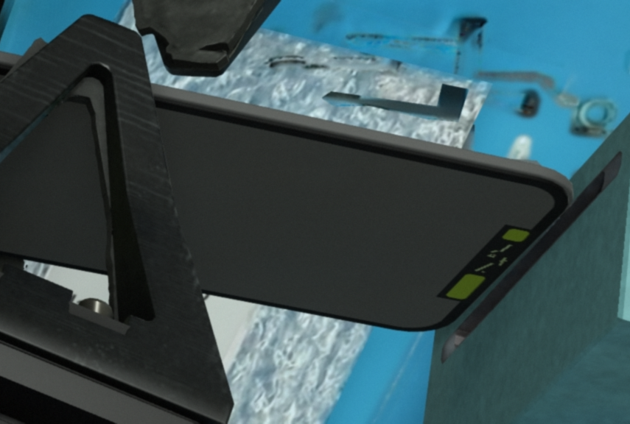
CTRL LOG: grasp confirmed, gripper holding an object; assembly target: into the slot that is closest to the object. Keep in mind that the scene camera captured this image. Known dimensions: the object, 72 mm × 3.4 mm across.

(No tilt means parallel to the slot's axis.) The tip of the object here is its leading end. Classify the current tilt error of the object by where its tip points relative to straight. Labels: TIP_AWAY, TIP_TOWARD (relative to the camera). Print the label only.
TIP_AWAY

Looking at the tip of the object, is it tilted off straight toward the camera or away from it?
Away

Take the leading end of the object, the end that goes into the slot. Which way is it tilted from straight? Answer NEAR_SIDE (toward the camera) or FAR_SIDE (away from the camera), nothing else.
FAR_SIDE

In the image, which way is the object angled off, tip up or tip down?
Tip up
